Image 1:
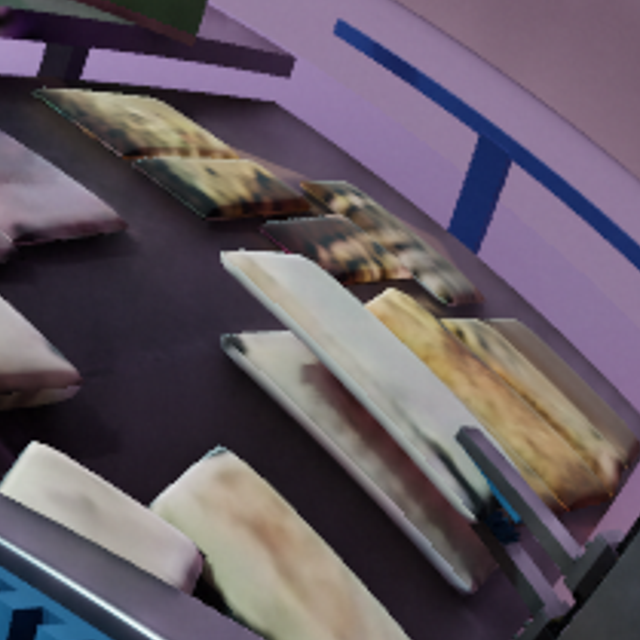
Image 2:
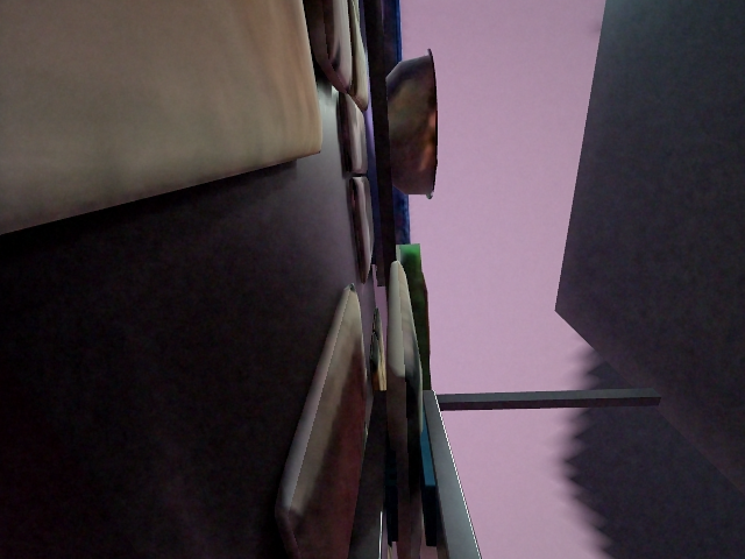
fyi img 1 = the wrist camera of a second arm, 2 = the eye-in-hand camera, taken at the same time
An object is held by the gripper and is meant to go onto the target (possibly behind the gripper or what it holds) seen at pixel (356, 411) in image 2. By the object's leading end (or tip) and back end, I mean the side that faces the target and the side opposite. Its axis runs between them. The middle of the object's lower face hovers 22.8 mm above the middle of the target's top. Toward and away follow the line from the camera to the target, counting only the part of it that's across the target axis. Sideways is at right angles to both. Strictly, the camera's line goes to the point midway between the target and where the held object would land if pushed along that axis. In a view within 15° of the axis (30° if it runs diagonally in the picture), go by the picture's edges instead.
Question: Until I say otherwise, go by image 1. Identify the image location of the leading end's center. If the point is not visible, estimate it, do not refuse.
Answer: (376, 382)
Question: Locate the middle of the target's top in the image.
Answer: (389, 430)
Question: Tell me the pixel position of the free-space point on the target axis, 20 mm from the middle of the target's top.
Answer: (409, 398)
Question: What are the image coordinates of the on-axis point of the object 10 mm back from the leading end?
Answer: (386, 364)
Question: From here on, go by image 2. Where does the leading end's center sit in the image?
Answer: (390, 360)
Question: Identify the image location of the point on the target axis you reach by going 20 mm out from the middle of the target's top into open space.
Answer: (389, 410)
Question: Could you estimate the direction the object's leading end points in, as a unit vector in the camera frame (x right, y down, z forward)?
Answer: [-1.00, 0.04, 0.08]
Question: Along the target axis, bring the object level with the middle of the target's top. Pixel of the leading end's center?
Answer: (353, 361)
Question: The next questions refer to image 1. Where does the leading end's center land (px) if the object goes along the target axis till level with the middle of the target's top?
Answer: (353, 420)
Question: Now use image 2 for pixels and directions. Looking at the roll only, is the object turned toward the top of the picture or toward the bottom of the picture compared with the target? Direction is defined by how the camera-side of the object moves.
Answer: up
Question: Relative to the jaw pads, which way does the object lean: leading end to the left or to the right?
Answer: left
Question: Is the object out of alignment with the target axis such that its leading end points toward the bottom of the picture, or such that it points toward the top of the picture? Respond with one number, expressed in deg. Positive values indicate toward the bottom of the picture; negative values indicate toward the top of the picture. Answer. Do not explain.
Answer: -1.0
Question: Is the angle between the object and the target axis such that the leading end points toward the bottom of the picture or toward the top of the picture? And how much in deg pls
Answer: 1.0° up
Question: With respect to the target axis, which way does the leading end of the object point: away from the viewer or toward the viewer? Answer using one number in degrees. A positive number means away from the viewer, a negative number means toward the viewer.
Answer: -0.6
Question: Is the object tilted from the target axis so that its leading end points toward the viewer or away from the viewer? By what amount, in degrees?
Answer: 0.6° toward
